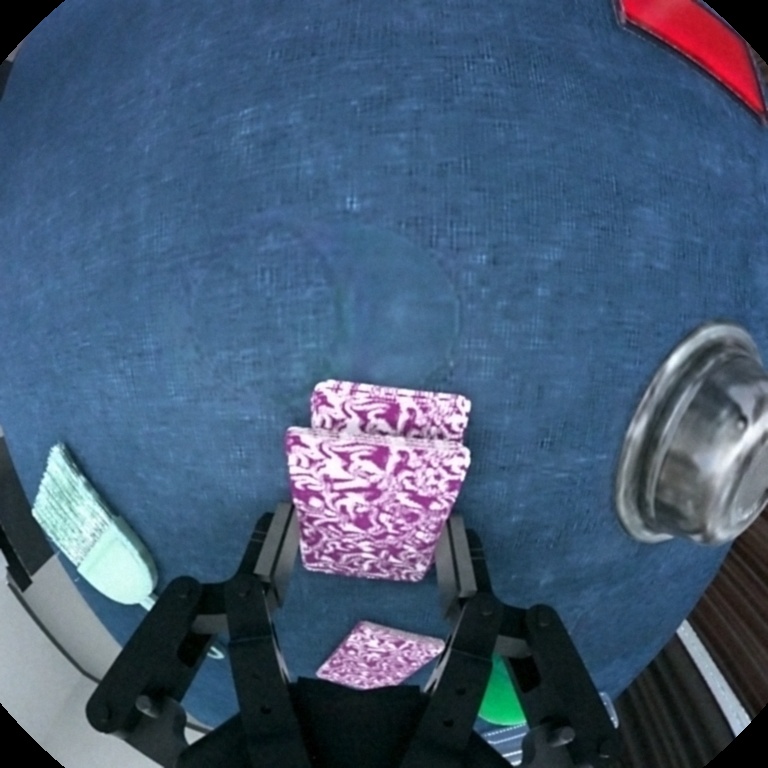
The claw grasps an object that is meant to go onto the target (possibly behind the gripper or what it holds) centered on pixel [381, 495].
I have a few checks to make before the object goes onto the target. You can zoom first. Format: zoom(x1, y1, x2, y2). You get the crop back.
zoom(220, 280, 540, 600)
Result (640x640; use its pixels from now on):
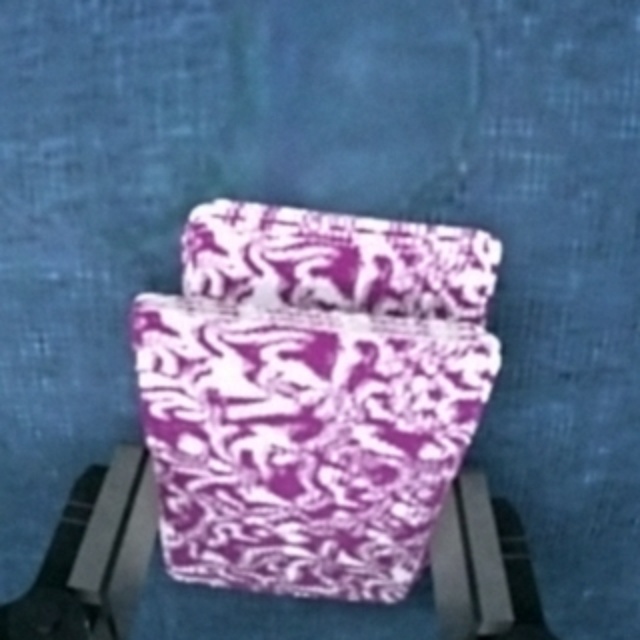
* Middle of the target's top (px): [323, 430]
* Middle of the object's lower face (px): [298, 476]
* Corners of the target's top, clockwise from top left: [192, 211], [496, 241], [423, 583], [192, 561]
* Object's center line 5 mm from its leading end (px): [296, 496]
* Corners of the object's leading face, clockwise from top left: [131, 288], [492, 321], [408, 585], [174, 563]
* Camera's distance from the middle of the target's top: 14.7 cm
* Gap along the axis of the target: 0.0112 m
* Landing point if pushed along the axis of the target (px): [302, 444]
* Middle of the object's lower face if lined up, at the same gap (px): [321, 462]
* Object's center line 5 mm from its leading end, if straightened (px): [296, 491]
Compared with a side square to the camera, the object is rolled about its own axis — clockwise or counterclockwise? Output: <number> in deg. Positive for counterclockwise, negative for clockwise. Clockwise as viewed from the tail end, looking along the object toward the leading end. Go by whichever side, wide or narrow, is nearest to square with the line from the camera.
+1
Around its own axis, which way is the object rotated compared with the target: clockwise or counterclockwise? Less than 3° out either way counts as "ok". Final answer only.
ok
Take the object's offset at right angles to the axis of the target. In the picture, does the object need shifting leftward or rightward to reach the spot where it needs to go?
It needs shifting rightward.
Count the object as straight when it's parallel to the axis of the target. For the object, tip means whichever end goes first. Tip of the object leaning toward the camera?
Yes
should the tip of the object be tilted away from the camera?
yes
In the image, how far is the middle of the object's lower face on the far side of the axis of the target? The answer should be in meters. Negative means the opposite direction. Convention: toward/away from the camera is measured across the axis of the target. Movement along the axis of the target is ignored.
+0.0041
